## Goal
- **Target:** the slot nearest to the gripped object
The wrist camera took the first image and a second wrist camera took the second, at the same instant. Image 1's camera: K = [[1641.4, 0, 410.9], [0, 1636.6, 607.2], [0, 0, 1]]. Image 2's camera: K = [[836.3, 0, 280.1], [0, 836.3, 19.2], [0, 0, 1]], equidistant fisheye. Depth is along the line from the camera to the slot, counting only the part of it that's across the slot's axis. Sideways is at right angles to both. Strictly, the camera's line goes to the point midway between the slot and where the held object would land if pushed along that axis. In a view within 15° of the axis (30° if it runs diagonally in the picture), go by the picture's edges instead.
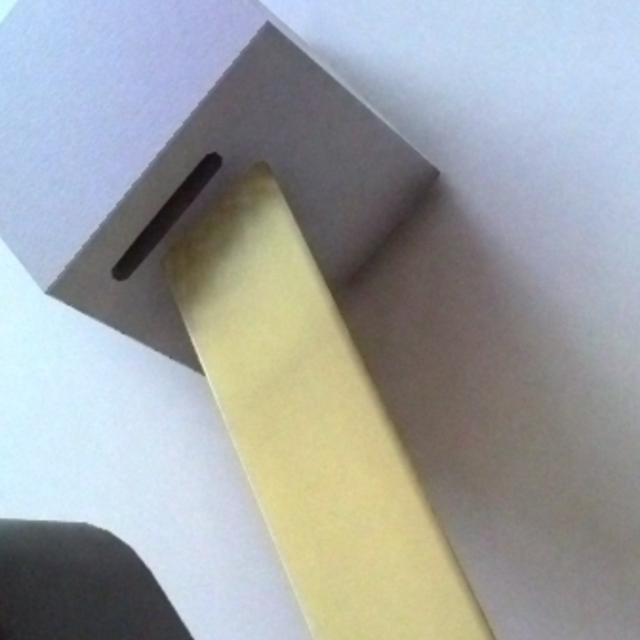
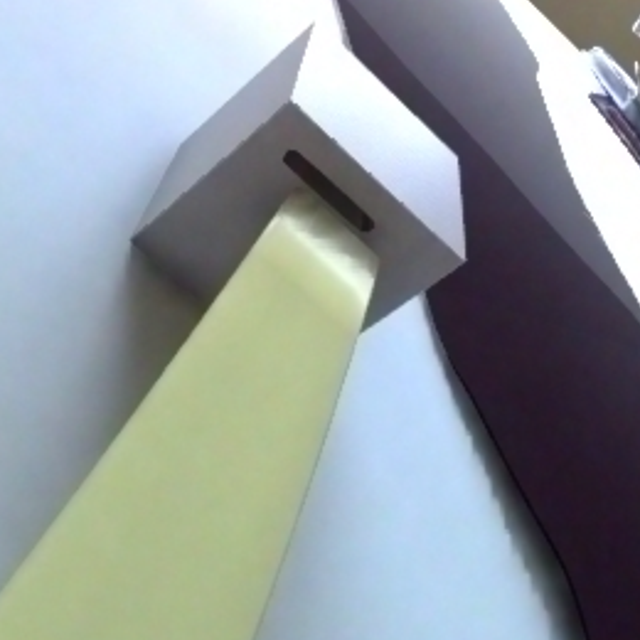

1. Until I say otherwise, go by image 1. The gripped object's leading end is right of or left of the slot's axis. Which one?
right
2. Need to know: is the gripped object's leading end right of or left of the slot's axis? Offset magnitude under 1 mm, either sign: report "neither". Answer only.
right
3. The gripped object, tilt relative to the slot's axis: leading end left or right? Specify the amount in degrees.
right, 13 deg
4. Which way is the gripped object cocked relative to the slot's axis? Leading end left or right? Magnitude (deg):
right, 13 deg
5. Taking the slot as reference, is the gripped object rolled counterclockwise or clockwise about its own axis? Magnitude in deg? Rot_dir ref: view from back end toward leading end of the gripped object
counterclockwise, 5 deg
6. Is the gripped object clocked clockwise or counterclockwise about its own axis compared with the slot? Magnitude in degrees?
counterclockwise, 5 deg
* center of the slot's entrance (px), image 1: (166, 217)
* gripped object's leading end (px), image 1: (213, 214)
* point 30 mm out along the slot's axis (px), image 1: (258, 322)
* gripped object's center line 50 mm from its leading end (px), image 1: (309, 431)
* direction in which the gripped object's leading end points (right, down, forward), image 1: [-0.36, -0.79, 0.50]
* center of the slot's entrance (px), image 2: (329, 192)
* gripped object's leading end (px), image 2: (336, 227)
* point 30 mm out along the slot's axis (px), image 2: (314, 271)
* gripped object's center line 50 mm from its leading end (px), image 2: (287, 329)
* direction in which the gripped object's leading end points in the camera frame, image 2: [0.23, -0.12, 0.97]
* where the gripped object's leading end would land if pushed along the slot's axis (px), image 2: (338, 215)
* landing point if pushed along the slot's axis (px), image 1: (198, 198)
